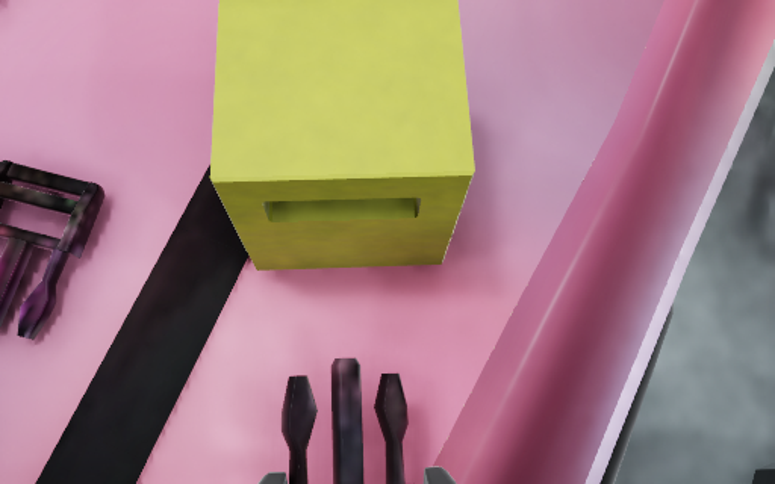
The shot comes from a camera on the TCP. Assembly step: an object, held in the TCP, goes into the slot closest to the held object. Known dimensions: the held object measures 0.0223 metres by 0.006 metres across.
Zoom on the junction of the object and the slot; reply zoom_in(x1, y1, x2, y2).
zoom_in(160, 114, 530, 484)
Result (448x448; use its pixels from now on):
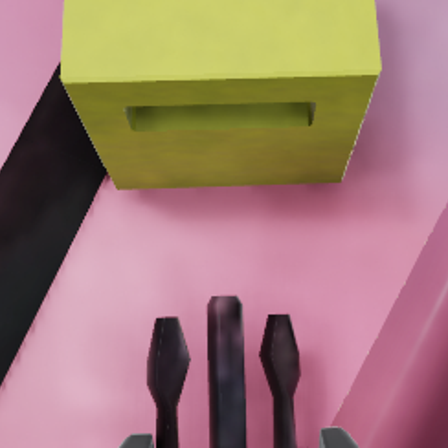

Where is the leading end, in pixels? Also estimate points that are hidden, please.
(224, 296)

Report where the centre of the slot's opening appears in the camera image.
(221, 117)

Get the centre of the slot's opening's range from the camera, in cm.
10.9 cm

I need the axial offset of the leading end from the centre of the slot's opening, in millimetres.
22.8

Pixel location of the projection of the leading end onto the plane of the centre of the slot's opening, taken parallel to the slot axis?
(220, 137)

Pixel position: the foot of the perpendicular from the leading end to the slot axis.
(225, 284)

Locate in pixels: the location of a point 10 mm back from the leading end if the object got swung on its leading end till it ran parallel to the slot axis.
(226, 372)

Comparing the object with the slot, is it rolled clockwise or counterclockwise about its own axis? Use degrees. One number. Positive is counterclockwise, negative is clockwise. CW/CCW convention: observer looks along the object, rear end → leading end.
-27

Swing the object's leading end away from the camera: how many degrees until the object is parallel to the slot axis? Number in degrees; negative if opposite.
7

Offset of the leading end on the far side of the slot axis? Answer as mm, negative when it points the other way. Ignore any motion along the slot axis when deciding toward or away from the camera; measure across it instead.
7.7
